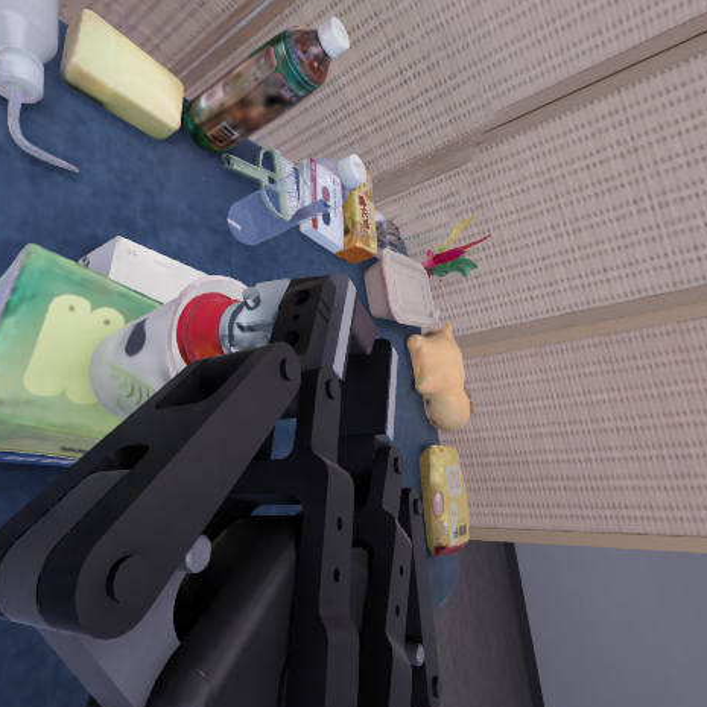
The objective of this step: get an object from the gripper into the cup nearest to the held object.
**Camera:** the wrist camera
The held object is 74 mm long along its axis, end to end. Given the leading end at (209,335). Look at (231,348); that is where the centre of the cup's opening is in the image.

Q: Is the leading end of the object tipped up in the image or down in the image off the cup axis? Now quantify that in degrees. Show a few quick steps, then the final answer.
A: Leading end at (209,335)
50 mm back along its center line: (300,329)
If it were straight, that would be at (296,308)
The difference has a component of 20.9 px down in the image
At about 2.67 px/mm, that's 20.9 / 2.67 = 7.8 mm
Its tail end leans asin(7.8 / 50) = 9° that way, so its leading end points up in the image
Final answer: 9° up
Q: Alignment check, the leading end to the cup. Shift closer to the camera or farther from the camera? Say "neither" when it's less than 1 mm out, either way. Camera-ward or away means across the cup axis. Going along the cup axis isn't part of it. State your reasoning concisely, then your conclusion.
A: Leading end at (209,335), cup at (231,348)
Gap along the axis ≈ 10.0 mm
Pushed straight in, it lands at (194,339)
Its miss has a component of 33.2 px closer to the camera
Scale that way ≈ 1.64 px/mm
Offset = 33.2 / 1.64 = 20.2 mm
Final answer: Farther
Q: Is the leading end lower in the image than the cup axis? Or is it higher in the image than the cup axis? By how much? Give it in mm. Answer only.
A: 8.8 mm higher
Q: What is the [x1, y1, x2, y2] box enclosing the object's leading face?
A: [174, 293, 239, 377]
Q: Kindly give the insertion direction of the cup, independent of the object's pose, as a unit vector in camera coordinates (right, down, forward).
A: [-0.80, 0.23, 0.56]
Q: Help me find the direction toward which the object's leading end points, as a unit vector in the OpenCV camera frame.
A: [-0.83, 0.07, 0.56]
